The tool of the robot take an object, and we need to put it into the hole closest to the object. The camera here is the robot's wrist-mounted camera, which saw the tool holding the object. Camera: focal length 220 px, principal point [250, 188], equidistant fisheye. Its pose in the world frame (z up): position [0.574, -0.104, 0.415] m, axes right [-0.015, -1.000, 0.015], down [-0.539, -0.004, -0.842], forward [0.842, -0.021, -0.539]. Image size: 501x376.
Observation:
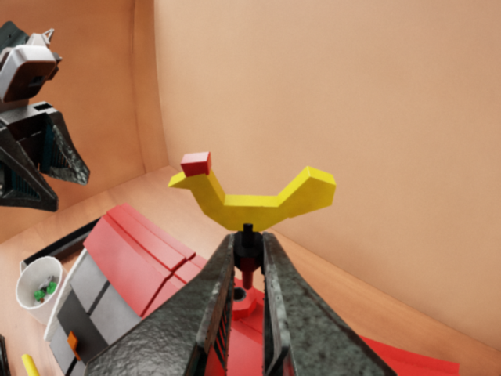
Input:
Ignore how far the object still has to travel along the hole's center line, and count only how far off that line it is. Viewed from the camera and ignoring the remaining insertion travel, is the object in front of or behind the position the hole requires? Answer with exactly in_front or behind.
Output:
behind

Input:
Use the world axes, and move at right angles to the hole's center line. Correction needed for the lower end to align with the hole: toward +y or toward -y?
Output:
+y

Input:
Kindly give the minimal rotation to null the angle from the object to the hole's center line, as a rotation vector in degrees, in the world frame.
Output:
[0, 11, 0]

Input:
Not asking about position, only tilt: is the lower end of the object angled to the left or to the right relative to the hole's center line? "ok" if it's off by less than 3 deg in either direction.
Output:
ok

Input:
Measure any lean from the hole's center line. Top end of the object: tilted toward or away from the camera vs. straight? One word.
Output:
toward

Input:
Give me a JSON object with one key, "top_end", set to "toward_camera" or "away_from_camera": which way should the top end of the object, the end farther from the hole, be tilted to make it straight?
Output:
{"top_end": "away_from_camera"}

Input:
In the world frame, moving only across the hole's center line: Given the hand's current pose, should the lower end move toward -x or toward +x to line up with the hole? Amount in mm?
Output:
2.2 mm -x

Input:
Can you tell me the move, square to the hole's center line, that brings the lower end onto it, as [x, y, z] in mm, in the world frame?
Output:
[-2.2, 6.1, 0.0]

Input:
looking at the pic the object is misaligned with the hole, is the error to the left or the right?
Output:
to the right

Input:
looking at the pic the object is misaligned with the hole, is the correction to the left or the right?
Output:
to the left

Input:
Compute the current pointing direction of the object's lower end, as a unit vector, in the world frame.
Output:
[0.19, 0.00, -0.98]

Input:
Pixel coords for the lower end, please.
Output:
[247, 288]

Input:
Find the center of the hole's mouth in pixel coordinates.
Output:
[237, 294]

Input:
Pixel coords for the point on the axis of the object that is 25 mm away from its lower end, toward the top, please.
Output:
[247, 271]

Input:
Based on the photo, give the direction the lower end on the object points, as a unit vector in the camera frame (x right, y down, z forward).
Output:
[-0.02, 0.72, 0.69]

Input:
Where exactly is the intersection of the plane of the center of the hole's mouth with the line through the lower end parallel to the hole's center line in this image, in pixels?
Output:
[247, 291]

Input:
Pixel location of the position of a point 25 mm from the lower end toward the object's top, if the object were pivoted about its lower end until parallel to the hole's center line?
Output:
[247, 264]
